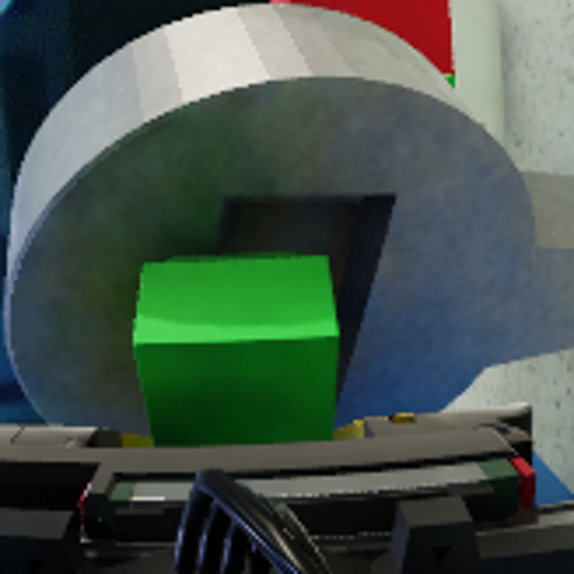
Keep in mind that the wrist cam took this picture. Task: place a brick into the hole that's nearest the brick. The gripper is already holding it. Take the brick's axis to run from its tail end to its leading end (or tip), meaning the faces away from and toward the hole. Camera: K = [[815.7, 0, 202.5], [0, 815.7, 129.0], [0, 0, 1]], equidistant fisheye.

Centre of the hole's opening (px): (285, 327)
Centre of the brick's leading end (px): (242, 362)
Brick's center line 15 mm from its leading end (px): (243, 421)
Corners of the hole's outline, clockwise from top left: (223, 195), (397, 193), (331, 424), (191, 434)
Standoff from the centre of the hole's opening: 3.0 mm
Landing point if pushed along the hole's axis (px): (240, 352)
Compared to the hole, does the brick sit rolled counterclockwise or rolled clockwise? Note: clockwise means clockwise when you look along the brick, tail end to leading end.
Counterclockwise
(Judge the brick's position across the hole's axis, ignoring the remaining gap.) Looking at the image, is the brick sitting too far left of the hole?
Yes
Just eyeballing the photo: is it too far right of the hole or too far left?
It's too far left.
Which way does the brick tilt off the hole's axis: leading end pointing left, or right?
Right
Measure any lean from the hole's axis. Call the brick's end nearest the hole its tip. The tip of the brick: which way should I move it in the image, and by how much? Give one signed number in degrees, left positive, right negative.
9.8°
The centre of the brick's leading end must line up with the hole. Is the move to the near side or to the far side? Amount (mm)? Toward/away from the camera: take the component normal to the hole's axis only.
Near side, 3.3 mm
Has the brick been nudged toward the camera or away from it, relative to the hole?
Away from it
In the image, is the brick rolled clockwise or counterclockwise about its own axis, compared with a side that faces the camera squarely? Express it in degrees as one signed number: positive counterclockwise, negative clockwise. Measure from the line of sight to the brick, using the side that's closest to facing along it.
1.9
